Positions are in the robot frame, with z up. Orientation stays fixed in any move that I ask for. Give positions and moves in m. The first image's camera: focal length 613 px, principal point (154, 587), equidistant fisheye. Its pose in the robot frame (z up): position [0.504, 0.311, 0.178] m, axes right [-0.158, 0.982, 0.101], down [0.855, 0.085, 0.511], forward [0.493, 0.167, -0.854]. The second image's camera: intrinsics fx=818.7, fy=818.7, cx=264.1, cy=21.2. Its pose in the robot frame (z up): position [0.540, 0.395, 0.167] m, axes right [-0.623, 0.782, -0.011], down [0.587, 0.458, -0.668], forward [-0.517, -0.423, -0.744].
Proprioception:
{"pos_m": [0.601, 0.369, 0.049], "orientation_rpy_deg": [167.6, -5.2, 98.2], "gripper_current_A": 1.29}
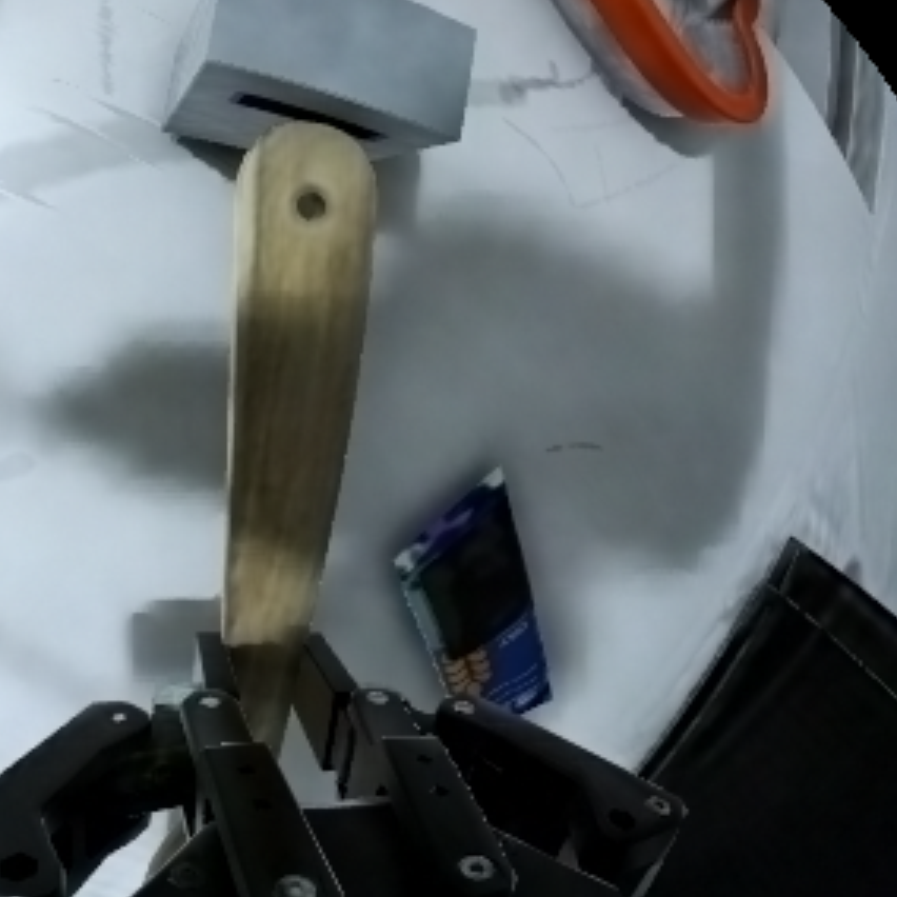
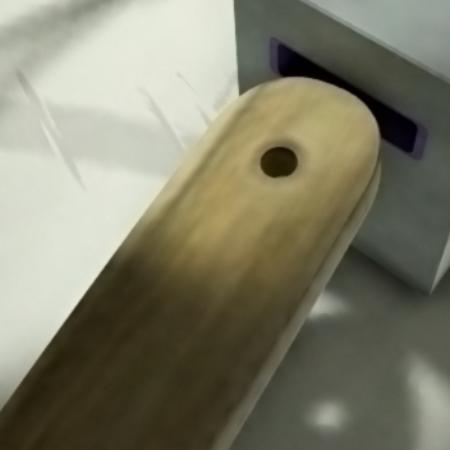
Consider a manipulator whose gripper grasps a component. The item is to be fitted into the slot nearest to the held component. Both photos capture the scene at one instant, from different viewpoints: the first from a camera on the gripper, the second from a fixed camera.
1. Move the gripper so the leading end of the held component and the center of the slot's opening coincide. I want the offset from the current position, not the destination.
[-0.003, 0.000, -0.003]
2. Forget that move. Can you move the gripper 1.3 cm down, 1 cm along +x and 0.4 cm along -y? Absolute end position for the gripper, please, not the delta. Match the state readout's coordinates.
[0.611, 0.365, 0.036]
